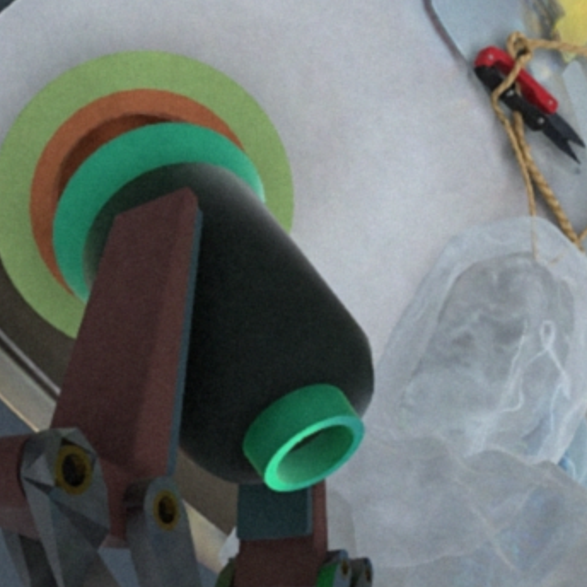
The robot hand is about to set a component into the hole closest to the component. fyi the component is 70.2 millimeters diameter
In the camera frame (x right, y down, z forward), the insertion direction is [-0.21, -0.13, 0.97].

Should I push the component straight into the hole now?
Not yet. Swing the component's back end 11° left and 21° toward the top of the picture, pivoting on its leading end. Move the component 3 mm left and 3 mm toward the top of the picture. Then slide it straight in.
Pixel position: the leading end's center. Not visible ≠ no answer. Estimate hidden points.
(161, 228)
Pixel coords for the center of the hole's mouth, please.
(145, 207)
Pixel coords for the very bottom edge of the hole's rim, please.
(147, 299)
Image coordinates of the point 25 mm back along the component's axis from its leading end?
(187, 271)
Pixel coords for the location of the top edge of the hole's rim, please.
(144, 110)
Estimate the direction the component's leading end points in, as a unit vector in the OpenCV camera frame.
[-0.38, -0.46, 0.80]
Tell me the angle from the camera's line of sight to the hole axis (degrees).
8
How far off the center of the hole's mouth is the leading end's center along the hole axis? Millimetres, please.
Hard to tell from nearly end-on: about 18 to 40 mm. A side view would help.
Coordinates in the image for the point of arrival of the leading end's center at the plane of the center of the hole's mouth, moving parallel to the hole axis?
(153, 214)
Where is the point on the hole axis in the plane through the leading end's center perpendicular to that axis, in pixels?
(152, 219)
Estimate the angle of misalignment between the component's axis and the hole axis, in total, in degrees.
24
